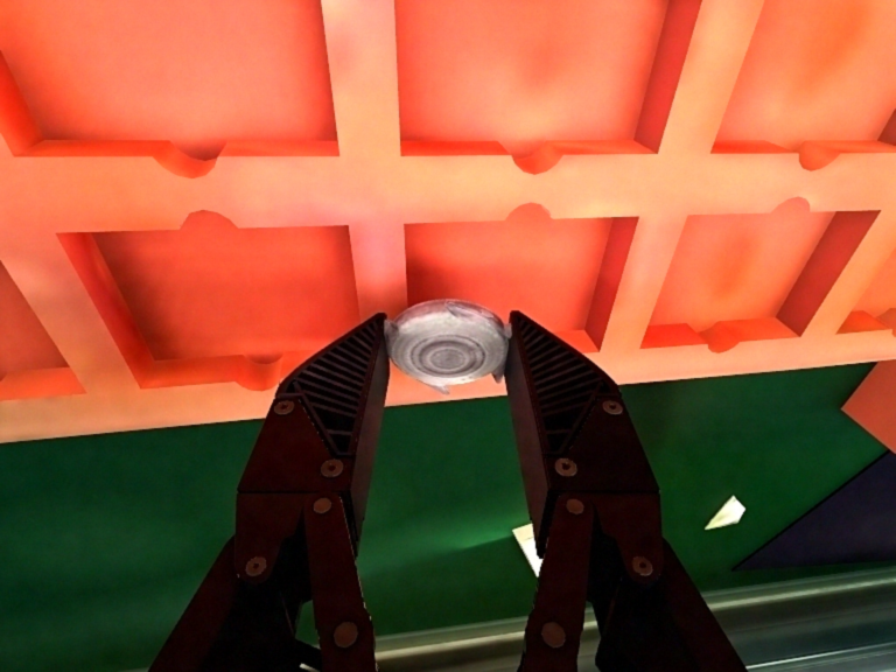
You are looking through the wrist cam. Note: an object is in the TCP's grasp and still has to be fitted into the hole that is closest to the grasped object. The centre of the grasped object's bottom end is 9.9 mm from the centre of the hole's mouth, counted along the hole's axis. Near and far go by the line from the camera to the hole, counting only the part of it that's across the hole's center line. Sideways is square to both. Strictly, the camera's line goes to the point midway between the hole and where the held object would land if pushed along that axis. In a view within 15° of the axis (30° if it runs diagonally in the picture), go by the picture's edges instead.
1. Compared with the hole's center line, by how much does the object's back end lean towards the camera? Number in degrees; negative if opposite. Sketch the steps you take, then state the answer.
Leading end at [447, 335]
10 mm back along its center line: [447, 358]
If it were straight, that would be at [452, 352]
The difference has a component of 4.2 px further from the camera
At about 2.25 px/mm, that's 4.2 / 2.25 = 1.9 mm
Its back end leans asin(1.9 / 10) = 11° that way, so its leading end points nearer to the camera
Answer: -11
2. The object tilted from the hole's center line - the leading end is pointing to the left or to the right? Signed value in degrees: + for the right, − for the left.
+14
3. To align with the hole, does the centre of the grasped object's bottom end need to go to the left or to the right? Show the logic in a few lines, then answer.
Leading end at [447, 335], hole at [515, 296]
Gap along the axis ≈ 9.9 mm
Pushed straight in, it lands at [443, 319]
Its miss has a component of 76.0 px to the left
Scale that way ≈ 2.71 px/mm
Offset = 76.0 / 2.71 = 28.0 mm
Answer: right
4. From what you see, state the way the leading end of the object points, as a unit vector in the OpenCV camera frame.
[0.00, -0.79, 0.61]
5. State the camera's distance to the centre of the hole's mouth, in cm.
17.9 cm
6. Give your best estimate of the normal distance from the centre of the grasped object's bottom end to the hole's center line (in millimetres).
28.2 mm
